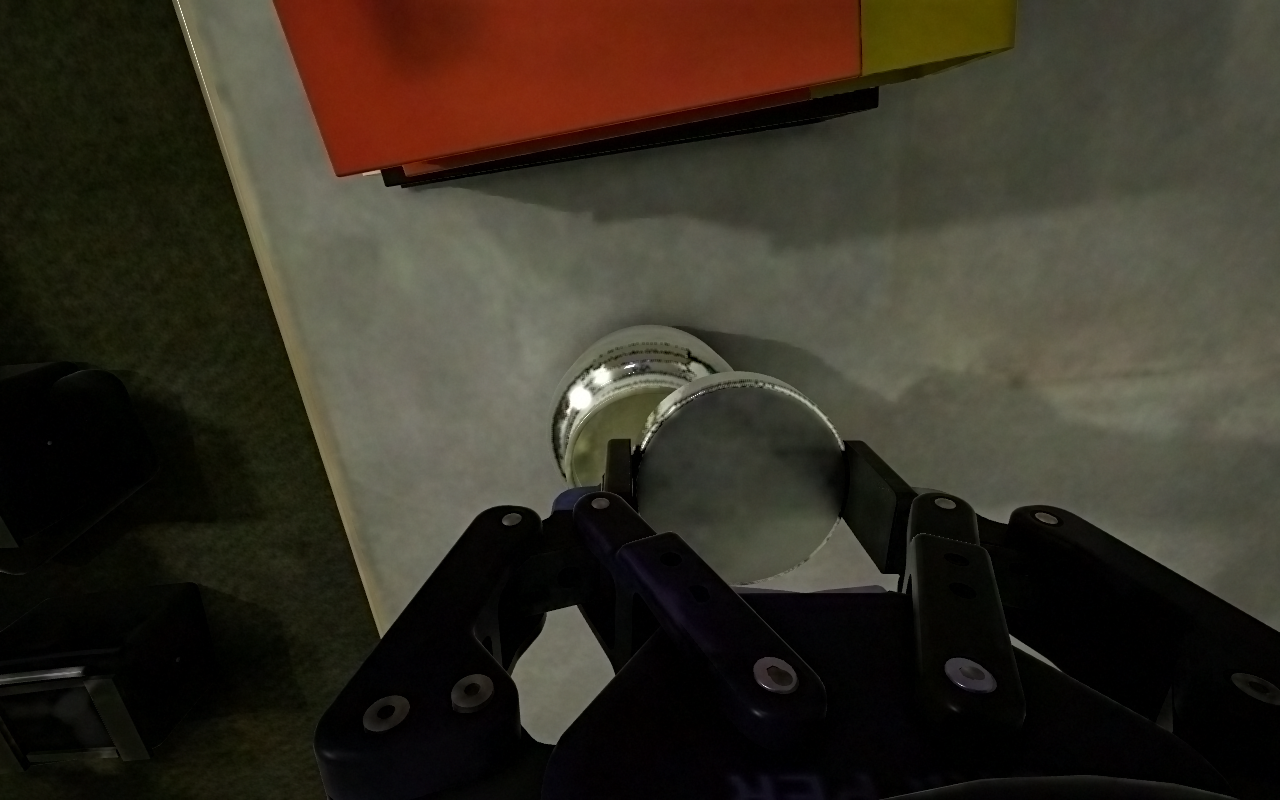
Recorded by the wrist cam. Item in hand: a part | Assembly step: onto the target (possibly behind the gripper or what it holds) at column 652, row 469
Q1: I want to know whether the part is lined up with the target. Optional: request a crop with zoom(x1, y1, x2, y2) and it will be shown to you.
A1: zoom(510, 220, 1010, 720)
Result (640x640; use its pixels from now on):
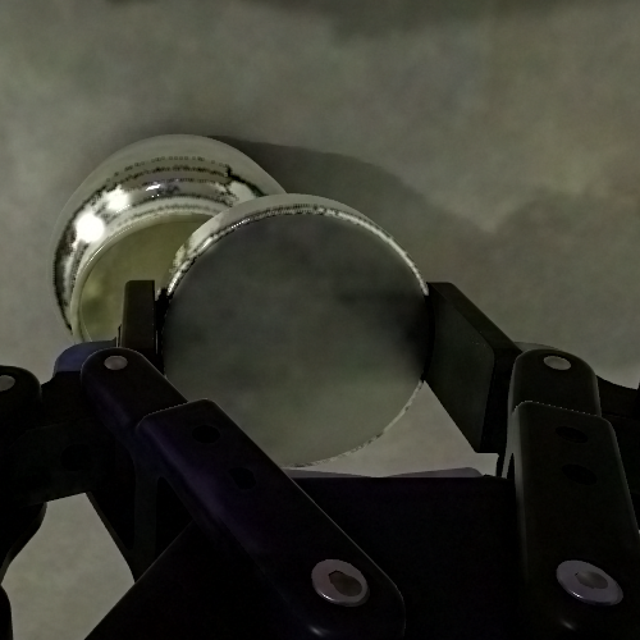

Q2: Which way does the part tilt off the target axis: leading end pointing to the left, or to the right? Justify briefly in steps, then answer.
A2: Leading end at (284, 322)
10 mm back along its center line: (293, 338)
If it were straight, that would be at (292, 344)
The difference has a component of 1.7 px to the right
At about 4.44 px/mm, that's 1.7 / 4.44 = 0.4 mm
Its tail end leans asin(0.4 / 10) = 2° that way, so its leading end points to the left
So: left

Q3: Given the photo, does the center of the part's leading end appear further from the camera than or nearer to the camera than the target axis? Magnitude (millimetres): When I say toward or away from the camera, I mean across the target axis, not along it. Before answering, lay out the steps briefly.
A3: Leading end at (284, 322), target at (182, 319)
Gap along the axis ≈ 19.6 mm
Pushed straight on, it lands at (272, 285)
Its miss has a component of 16.6 px nearer to the camera
Scale that way ≈ 3.28 px/mm
Offset = 16.6 / 3.28 = 5.1 mm
So: 5.1 mm nearer

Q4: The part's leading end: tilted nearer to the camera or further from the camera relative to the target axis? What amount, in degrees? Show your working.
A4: If it were straight, the part would be seen about 31° from end-on
It's seen about 24° from end-on
Its tail end leans 31 - 24 = 7° nearer to the camera, so its leading end points further from the camera
So: 7° further
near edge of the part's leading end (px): (262, 196)
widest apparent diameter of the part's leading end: 265 px
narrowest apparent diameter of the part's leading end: 244 px
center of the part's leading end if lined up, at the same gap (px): (185, 358)
